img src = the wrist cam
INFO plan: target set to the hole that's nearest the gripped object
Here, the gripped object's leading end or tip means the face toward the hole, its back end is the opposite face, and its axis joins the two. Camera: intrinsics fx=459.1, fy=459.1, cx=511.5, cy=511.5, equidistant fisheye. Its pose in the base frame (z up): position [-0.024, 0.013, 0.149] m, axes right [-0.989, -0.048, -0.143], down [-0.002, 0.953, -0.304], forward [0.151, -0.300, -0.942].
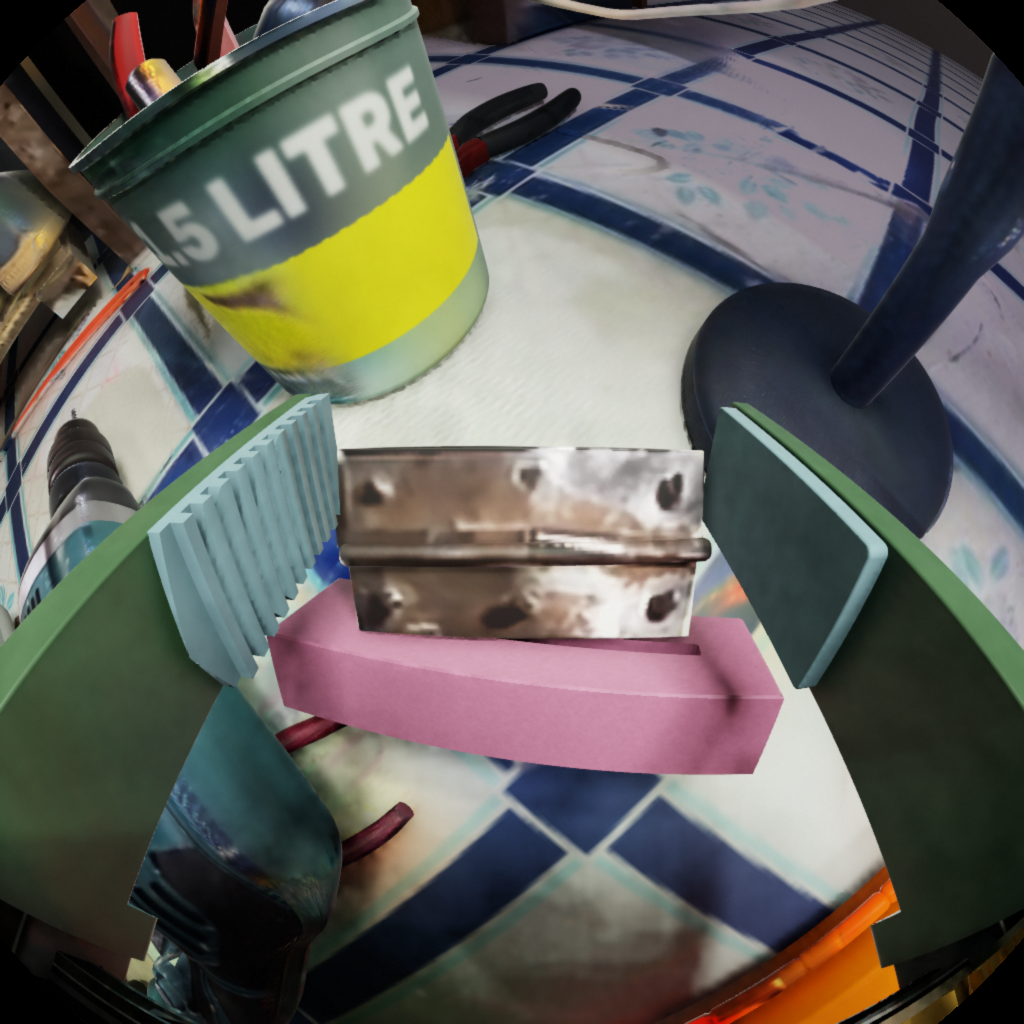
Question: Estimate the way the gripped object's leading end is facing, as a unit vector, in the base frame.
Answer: [0.06, 0.85, -0.53]

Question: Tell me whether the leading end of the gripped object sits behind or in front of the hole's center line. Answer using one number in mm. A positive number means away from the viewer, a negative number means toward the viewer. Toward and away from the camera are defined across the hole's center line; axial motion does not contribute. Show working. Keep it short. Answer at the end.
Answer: Leading end at (525, 638), hole at (526, 635)
Gap along the axis ≈ 0.9 mm
Pushed straight in, it lands at (525, 642)
Its miss has a component of 6.4 px toward the viewer
Scale that way ≈ 2.43 px/mm
Offset = 6.4 / 2.43 = 2.6 mm
Answer: -2.6

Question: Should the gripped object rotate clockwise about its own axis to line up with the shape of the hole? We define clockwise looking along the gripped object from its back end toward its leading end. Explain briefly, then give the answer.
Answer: Across its leading end, its midline runs from (360, 629) to (686, 637)
Matched to the hole, that would run from (370, 616) to (694, 651)
So it's rolled about 10° anticlockwise
Answer: Yes

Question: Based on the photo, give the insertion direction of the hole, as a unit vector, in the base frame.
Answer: [0.07, 0.84, -0.54]

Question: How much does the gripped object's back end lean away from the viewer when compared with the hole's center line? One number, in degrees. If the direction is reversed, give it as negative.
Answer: 1

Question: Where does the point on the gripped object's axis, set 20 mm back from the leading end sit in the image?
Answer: (529, 547)

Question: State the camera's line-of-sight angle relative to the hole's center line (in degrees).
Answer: 59

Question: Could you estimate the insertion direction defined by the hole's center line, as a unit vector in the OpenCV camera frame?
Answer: [-0.03, 0.96, 0.26]

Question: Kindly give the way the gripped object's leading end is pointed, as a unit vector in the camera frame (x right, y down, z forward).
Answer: [-0.03, 0.97, 0.25]
